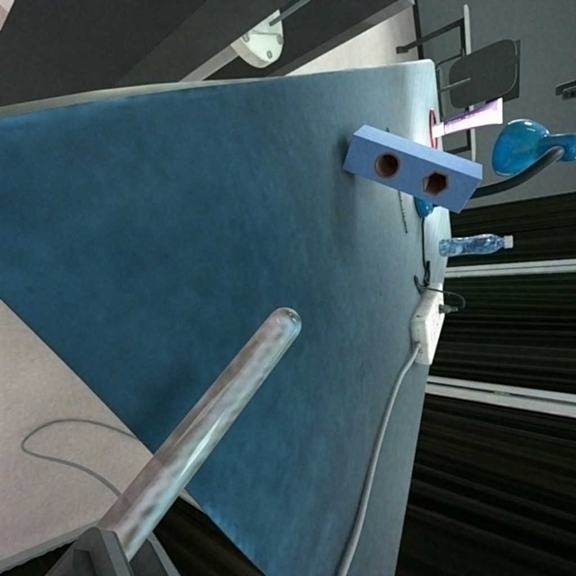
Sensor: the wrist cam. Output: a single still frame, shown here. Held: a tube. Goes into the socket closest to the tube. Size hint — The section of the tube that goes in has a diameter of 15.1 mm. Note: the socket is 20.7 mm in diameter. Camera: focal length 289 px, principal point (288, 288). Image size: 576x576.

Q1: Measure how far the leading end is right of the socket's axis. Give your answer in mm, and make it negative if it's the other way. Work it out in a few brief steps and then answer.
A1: Leading end at (294, 312), socket at (387, 165)
Gap along the axis ≈ 214.3 mm
Pushed straight in, it lands at (390, 168)
Its miss has a component of 3.9 px right
Scale that way ≈ 1.06 px/mm
Offset = 3.9 / 1.06 = 3.7 mm
=> +3.7

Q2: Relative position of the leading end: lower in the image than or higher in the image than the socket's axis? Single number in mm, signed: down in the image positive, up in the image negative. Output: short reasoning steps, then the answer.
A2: Leading end at (294, 312), socket at (387, 165)
Gap along the axis ≈ 214.3 mm
Pushed straight in, it lands at (390, 168)
Its miss has a component of 1.9 px down in the image
Scale that way ≈ 1.09 px/mm
Offset = 1.9 / 1.09 = 1.7 mm
=> +1.7

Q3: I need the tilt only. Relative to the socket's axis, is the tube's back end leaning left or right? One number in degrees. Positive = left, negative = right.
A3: +9

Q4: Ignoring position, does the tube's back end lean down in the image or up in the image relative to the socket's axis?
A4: down

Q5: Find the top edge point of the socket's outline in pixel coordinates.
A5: (389, 154)

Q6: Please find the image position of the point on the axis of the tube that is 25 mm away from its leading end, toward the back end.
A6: (260, 354)

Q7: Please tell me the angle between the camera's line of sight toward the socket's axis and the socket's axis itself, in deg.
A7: 19

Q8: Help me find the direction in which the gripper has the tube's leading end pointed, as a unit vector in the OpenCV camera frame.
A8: [0.58, -0.68, 0.45]

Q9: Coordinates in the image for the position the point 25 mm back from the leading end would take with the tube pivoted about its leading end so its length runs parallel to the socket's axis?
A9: (267, 352)

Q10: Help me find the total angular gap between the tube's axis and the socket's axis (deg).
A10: 15
